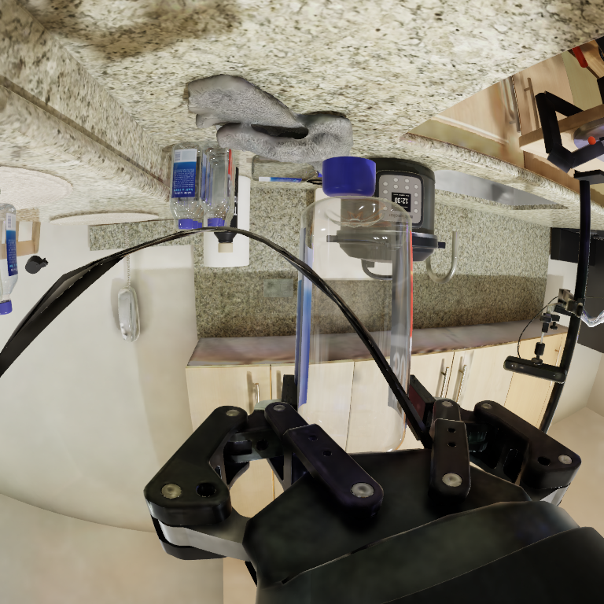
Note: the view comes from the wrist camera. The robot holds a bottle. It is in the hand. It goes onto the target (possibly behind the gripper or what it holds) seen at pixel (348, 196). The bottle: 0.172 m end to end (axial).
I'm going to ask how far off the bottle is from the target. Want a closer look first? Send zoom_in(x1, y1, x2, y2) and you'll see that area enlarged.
zoom_in(260, 130, 490, 360)
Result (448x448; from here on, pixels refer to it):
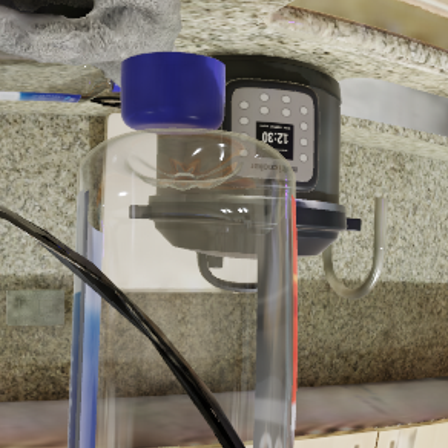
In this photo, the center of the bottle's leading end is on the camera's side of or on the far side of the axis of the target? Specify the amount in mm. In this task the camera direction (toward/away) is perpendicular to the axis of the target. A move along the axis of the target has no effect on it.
Can't tell exactly from this view: probably between 1 mm to the far side and 14 mm to the far side. I'd look again from closer, or from another side.
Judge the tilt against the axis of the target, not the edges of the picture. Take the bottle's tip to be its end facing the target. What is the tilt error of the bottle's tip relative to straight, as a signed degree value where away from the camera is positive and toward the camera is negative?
+16°
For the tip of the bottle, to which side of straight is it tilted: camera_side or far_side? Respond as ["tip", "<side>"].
["tip", "far_side"]
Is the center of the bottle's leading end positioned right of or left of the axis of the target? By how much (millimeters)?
right, 4 mm
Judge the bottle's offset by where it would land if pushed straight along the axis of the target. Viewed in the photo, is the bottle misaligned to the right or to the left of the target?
Right
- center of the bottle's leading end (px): (183, 159)
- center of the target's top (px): (172, 129)
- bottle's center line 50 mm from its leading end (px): (182, 323)
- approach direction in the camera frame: [0.02, -0.98, -0.20]
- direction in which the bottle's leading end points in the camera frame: [0.04, -1.00, 0.07]
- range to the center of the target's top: 17.7 cm
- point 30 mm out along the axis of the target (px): (170, 229)
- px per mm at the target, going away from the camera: 0.5
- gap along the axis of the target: 8 mm
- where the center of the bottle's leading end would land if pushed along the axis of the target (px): (184, 132)
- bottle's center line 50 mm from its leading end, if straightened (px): (178, 321)
